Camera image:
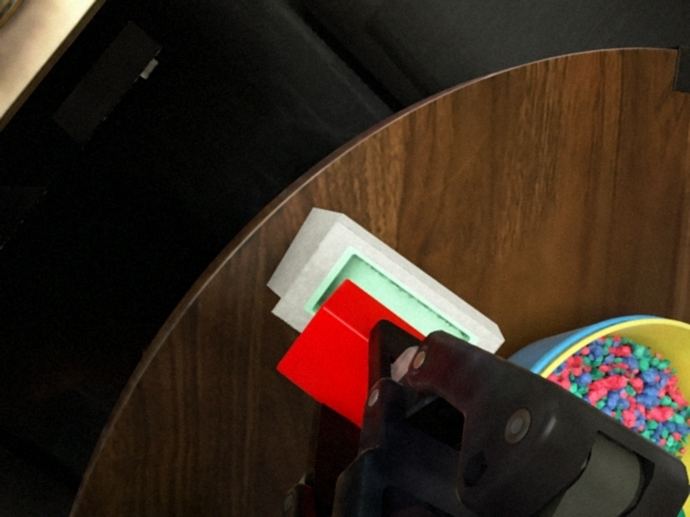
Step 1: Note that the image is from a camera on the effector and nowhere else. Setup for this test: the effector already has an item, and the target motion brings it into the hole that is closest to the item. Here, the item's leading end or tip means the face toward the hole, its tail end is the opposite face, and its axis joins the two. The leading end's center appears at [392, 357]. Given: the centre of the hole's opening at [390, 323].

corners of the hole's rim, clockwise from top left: [353, 252], [471, 337], [426, 392], [311, 309]
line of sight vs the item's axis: 27 degrees
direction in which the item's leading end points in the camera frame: [0.27, -0.26, 0.93]
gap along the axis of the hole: 43.1 mm
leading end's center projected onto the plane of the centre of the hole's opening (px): [395, 323]

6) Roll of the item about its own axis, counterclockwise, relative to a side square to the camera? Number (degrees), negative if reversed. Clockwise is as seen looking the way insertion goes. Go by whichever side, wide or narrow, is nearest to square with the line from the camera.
-12

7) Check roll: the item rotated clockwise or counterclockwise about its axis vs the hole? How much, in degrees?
counterclockwise, 1 degree

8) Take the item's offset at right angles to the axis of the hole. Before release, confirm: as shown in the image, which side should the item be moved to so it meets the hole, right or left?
Left

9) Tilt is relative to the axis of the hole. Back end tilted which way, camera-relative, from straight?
Away from the camera.

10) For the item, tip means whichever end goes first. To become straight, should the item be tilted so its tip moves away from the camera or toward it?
It should be tilted so its tip moves away from the camera.
